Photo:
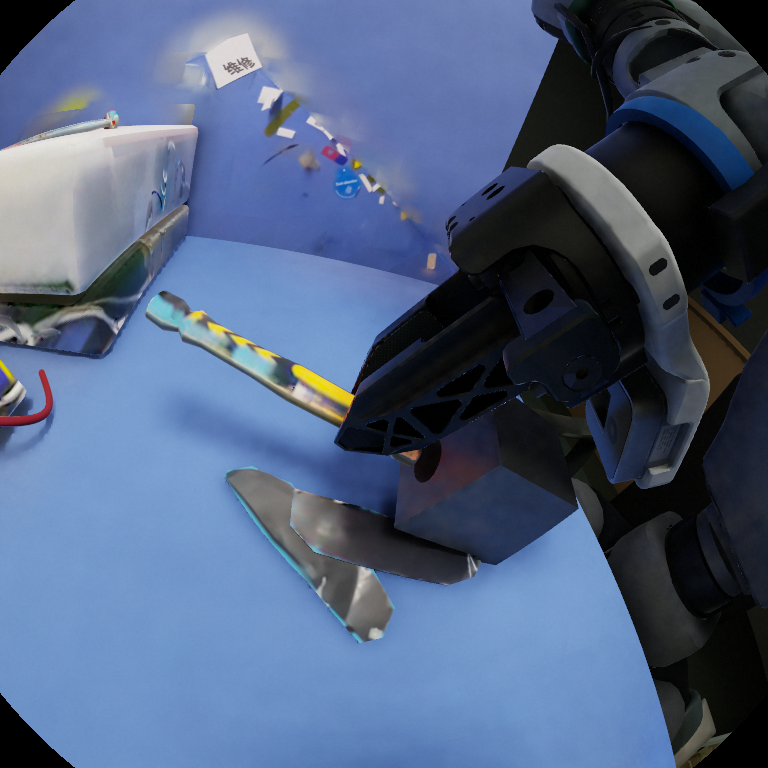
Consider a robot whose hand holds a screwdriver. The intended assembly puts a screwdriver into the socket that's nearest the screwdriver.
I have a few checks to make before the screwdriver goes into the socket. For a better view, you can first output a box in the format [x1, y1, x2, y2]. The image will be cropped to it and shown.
[220, 310, 500, 590]
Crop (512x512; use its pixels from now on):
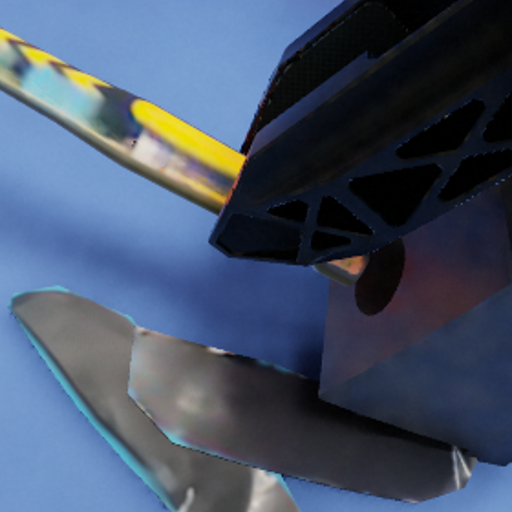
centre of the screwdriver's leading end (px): (356, 250)
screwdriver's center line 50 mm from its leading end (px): (153, 143)
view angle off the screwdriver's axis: 65.4 degrees
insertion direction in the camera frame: [0.82, 0.49, 0.29]
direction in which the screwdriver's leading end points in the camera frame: [0.84, 0.48, 0.26]
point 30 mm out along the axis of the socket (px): (269, 215)
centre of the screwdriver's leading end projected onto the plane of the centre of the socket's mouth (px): (387, 266)
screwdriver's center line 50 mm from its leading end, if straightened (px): (155, 141)
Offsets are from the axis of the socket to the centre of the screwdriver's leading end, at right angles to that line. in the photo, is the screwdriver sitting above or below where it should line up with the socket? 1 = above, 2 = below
1
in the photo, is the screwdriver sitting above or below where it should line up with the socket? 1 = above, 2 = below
1
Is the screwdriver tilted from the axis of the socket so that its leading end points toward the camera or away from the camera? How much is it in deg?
toward, 2.3 degrees
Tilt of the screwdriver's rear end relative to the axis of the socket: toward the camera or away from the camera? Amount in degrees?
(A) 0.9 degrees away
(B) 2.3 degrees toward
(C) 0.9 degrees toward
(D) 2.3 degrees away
D
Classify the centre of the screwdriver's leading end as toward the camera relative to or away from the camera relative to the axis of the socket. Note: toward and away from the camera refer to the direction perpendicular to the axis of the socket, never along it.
toward
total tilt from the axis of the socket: 2.4 degrees
